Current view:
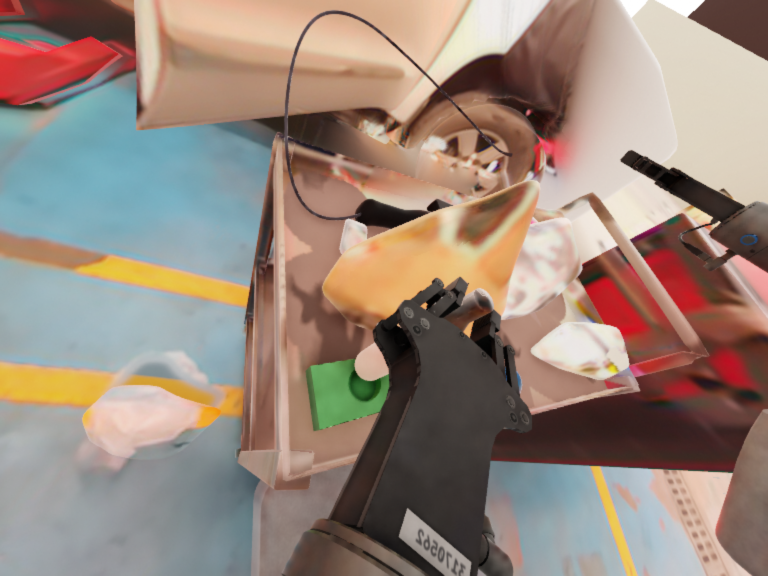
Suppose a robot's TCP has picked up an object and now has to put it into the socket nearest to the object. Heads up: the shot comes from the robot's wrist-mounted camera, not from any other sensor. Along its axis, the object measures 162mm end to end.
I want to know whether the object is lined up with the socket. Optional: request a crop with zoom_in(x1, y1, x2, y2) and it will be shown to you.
zoom_in(320, 310, 430, 420)
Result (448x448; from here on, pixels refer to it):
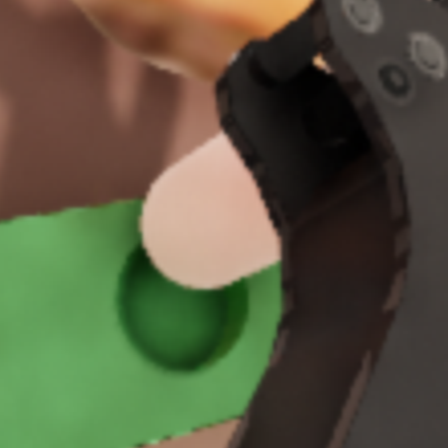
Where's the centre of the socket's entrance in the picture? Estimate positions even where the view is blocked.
(184, 297)
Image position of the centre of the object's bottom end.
(196, 226)
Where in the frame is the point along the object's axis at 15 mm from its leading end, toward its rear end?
(224, 211)
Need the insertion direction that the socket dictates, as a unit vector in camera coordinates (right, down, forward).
[-0.46, 0.46, 0.76]
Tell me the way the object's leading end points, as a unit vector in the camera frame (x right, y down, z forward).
[-0.52, 0.47, 0.71]
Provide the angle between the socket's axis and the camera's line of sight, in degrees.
26
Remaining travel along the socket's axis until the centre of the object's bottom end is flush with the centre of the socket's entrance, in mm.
1.3 mm
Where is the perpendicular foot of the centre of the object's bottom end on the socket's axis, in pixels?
(186, 296)
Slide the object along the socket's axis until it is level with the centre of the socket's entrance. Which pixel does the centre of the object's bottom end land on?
(194, 228)
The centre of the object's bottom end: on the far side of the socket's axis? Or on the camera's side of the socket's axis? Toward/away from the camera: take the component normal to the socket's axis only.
Far side
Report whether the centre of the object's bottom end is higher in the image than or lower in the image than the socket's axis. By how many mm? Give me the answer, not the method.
14.3 mm higher
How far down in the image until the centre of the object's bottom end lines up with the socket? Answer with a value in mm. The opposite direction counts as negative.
14.3
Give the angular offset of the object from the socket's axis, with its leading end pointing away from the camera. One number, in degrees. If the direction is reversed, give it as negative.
-5
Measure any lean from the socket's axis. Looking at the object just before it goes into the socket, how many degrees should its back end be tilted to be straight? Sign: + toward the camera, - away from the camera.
+5°
